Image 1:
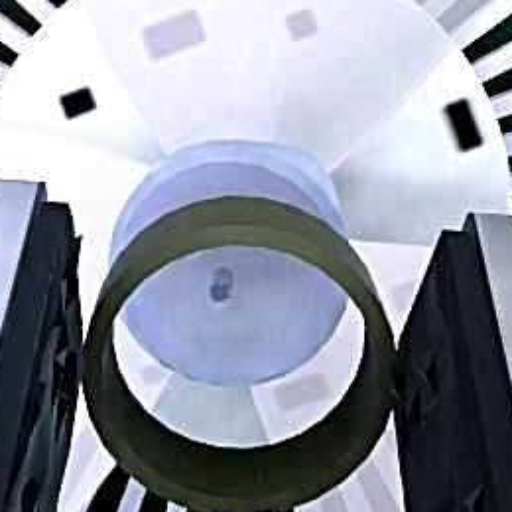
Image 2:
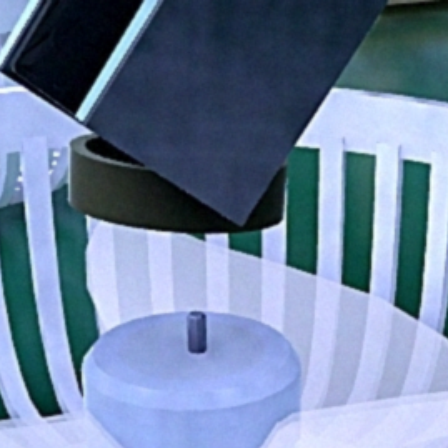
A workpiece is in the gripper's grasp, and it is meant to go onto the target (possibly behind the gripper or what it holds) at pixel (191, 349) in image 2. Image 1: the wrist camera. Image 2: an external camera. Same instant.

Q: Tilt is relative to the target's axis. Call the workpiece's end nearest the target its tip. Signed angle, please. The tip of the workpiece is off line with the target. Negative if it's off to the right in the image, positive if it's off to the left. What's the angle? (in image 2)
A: 5°
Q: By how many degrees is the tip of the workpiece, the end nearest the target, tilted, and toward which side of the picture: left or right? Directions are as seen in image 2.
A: 5° to the left
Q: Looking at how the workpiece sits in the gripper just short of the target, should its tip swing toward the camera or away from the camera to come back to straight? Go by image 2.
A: Its tip should swing 6° away from the camera.
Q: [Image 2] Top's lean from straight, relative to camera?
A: 6° away from the camera.
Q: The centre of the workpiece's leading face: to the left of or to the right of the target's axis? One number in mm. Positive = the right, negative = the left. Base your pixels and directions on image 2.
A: -1
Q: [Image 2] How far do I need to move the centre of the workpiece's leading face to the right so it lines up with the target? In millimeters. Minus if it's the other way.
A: 1
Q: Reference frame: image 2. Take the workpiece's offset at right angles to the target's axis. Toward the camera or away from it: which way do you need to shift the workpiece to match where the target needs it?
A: Toward
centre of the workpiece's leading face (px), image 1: [238, 334]
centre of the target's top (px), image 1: [228, 272]
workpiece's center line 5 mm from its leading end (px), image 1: [239, 361]
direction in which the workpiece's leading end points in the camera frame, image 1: [0.01, -0.18, 0.98]
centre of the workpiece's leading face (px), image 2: [177, 207]
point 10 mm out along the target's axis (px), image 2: [189, 282]
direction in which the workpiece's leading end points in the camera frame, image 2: [-0.11, 0.92, 0.38]
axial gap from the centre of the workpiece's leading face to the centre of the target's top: 20 mm
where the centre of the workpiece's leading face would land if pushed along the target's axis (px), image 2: [182, 343]
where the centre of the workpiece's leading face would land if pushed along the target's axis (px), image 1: [247, 270]
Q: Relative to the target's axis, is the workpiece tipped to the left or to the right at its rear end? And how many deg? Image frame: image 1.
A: right, 5 degrees
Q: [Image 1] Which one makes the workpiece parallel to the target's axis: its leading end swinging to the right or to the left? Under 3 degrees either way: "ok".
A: right
